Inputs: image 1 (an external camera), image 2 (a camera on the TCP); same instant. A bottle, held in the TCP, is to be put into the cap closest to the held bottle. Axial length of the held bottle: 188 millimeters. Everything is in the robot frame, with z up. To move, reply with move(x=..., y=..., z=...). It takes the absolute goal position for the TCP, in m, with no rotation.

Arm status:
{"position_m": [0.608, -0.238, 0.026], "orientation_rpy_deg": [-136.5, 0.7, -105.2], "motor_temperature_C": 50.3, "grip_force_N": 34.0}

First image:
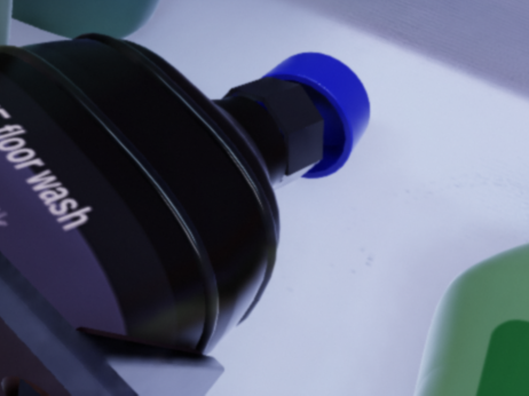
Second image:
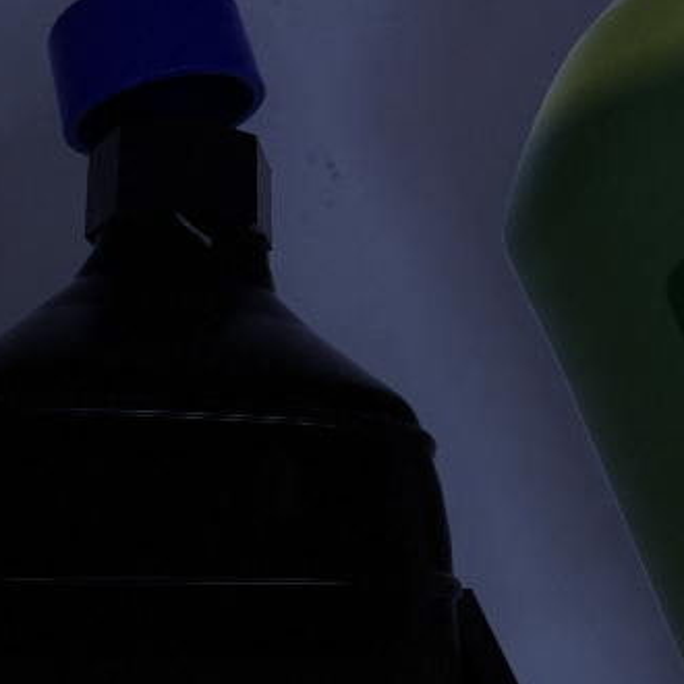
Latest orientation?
[-136.5, 0.7, -105.2]

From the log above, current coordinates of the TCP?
[0.608, -0.238, 0.026]
